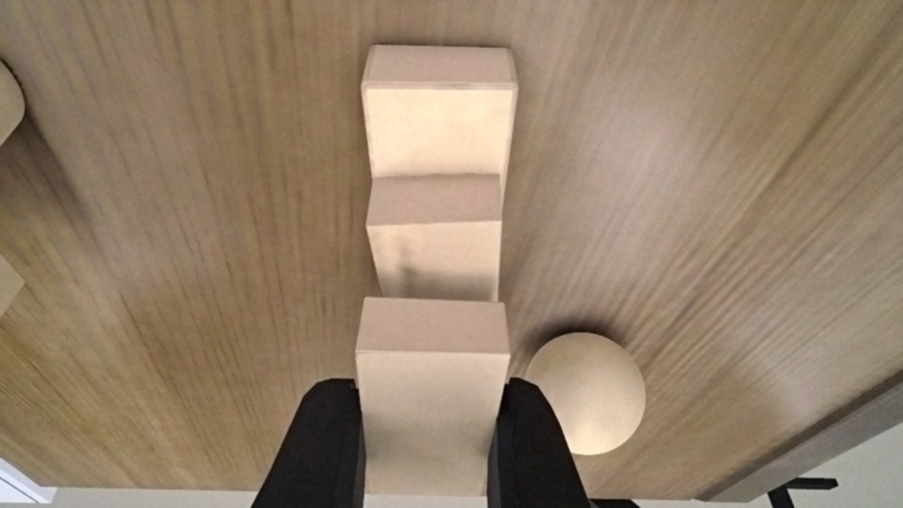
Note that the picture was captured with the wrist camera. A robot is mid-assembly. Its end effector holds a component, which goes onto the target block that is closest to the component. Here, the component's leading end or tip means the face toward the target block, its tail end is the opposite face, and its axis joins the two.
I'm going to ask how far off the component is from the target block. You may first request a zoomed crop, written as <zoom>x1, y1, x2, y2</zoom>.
<zoom>220, 118, 610, 508</zoom>
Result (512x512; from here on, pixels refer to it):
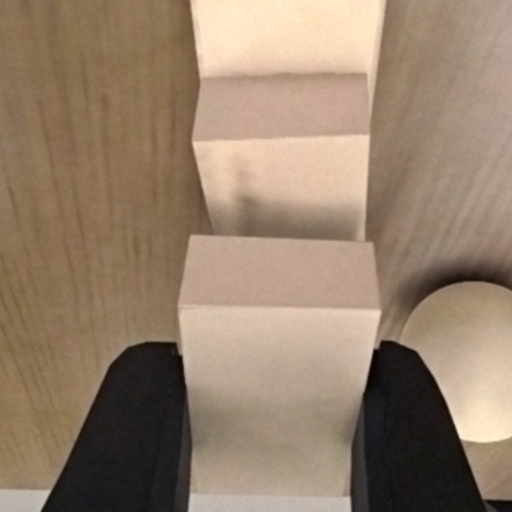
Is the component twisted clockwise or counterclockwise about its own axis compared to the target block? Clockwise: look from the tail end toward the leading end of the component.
clockwise
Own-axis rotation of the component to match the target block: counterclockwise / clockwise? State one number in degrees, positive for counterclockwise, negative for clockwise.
5.6
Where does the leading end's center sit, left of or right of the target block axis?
left
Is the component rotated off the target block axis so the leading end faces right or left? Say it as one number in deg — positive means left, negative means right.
-0.5
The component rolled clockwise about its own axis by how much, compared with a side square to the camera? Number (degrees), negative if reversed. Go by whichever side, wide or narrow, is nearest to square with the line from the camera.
1.2
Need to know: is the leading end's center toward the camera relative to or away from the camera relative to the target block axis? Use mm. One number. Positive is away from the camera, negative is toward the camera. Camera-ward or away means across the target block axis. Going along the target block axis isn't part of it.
13.3
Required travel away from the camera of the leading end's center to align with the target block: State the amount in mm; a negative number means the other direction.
-13.3
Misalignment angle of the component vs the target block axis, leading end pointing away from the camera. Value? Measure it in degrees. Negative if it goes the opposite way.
8.5
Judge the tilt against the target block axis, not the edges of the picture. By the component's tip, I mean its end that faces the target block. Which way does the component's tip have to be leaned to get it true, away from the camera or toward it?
Toward
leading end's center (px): (276, 349)
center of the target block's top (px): (290, 248)
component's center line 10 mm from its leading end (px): (275, 396)
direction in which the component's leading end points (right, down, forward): [-0.01, -0.66, 0.75]
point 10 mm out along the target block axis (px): (290, 294)
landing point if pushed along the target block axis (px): (276, 285)
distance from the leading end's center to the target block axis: 13.6 mm
